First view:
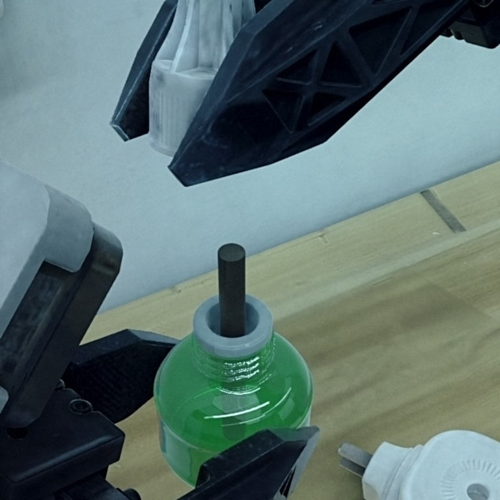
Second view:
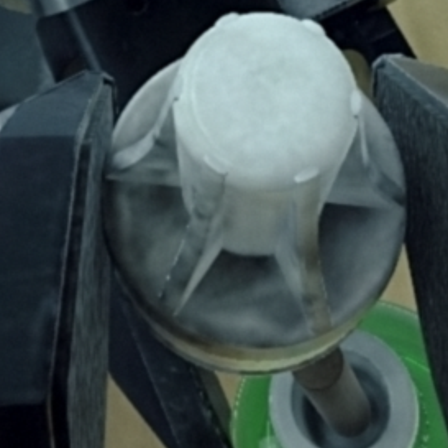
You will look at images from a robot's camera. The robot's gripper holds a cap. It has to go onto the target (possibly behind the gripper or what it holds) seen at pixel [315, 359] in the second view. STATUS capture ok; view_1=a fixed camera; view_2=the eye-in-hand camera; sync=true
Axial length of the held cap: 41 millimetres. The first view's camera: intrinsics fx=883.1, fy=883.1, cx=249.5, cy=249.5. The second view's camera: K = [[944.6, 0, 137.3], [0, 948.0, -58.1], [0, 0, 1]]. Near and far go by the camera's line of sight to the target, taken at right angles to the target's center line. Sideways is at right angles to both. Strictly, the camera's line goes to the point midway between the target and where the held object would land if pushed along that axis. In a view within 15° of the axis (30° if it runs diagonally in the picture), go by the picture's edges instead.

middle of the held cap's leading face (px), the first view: (212, 142)
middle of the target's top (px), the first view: (231, 251)
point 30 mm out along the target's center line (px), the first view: (228, 149)
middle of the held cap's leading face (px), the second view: (245, 225)
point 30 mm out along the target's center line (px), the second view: (271, 283)
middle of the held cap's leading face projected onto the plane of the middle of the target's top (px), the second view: (300, 322)
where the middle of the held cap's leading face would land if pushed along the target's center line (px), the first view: (217, 260)
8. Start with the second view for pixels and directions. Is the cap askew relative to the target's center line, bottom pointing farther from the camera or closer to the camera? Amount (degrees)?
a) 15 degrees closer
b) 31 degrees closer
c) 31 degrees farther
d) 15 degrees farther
d
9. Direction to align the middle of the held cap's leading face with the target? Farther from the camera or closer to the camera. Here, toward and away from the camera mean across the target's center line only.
closer
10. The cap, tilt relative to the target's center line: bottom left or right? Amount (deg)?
left, 7 degrees
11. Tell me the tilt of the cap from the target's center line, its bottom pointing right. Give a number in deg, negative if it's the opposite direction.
-7
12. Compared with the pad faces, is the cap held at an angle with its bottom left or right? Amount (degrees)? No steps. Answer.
right, 1 degree
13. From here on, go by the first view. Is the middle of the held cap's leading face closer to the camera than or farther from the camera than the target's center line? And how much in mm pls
closer, 3.3 mm
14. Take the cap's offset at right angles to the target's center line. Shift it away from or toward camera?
Away
